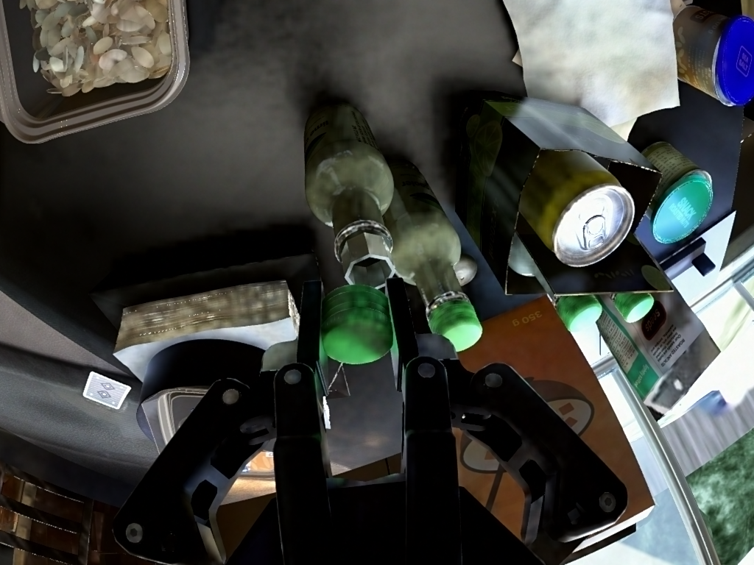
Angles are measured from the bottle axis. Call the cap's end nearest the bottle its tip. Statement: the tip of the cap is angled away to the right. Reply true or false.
true

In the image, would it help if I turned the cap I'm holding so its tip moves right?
No

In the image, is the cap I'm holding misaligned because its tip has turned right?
Yes

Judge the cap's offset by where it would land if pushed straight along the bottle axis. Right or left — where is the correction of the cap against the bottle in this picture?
Right

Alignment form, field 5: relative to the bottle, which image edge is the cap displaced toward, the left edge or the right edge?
Left edge

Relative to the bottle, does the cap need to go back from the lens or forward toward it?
Back from the lens, 1.3 mm.
